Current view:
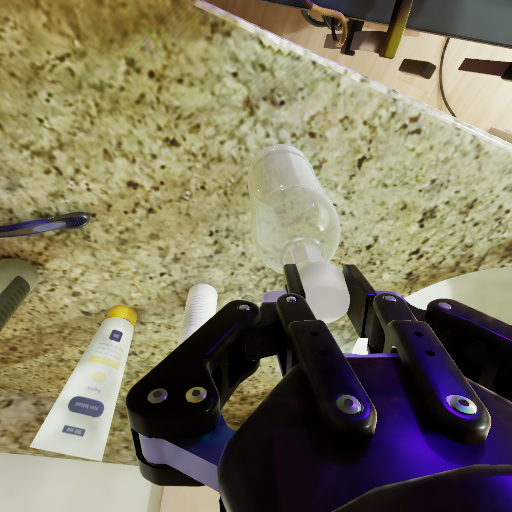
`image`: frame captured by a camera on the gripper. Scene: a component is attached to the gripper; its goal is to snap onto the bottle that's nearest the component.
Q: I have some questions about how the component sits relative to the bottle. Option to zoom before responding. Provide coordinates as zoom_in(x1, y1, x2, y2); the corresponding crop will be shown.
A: zoom_in(250, 240, 360, 350)
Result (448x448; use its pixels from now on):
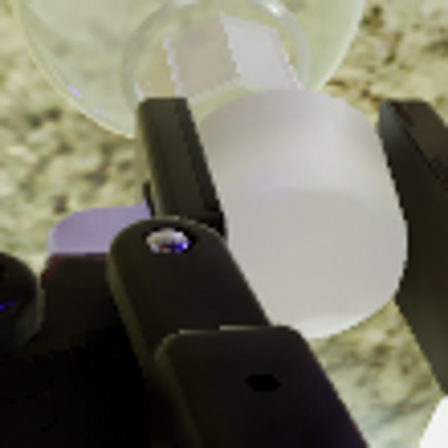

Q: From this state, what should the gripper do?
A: Tilt the component's tail end 4 degrees right, pivoting on its leading end. Shift the component 4 mm left and 3 mm toward the camera. Then slide it straight on.

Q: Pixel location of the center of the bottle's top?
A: (237, 145)

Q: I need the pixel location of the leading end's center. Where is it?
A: (277, 170)

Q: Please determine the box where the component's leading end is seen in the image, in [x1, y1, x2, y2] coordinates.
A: [173, 87, 383, 246]

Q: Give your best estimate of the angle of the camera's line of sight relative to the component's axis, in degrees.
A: 41 degrees

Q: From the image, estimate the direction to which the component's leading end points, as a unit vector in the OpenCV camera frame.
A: [0.02, -0.58, 0.81]

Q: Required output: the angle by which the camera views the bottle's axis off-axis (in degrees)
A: 40 degrees

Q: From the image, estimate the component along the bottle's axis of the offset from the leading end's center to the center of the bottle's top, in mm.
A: 4 mm

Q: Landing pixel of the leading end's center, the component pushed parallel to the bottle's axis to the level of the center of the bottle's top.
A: (271, 150)
